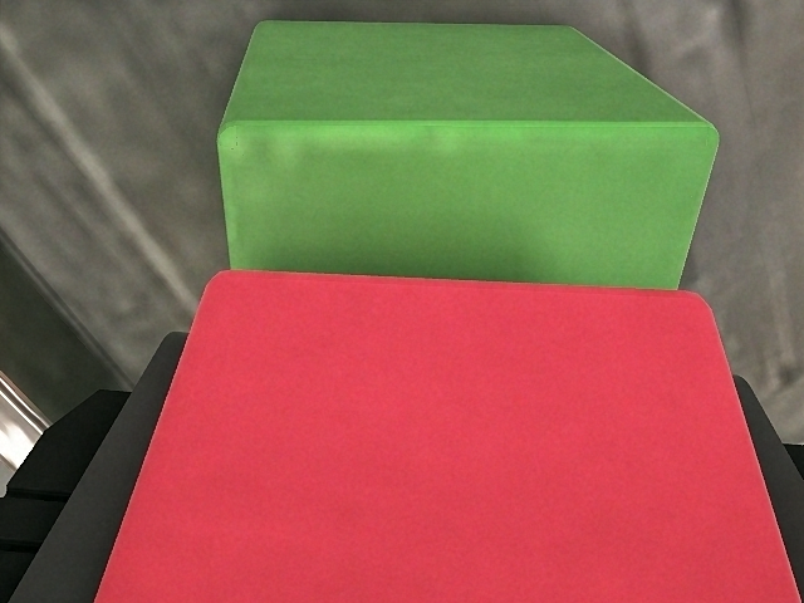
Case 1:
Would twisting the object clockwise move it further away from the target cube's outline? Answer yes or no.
No
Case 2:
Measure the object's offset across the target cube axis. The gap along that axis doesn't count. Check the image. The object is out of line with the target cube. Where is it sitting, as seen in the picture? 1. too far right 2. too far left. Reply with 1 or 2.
2
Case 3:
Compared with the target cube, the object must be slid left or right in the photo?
Right
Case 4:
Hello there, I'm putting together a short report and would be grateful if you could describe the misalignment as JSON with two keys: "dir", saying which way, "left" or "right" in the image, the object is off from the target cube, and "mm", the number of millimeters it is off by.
{"dir": "left", "mm": 3.2}
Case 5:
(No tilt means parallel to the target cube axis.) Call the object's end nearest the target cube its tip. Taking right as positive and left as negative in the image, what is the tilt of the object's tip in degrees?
13°
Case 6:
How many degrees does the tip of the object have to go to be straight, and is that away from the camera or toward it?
12°, away from the camera
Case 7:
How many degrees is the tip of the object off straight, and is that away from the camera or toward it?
12°, toward the camera
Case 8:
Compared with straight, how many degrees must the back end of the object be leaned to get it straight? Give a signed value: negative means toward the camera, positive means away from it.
-12°
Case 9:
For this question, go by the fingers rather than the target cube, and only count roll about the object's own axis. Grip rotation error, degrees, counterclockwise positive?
+2°
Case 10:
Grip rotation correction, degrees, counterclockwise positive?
-2°
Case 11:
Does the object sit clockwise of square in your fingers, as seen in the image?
No
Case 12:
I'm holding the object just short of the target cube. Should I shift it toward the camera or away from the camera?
I should shift it away from the camera.
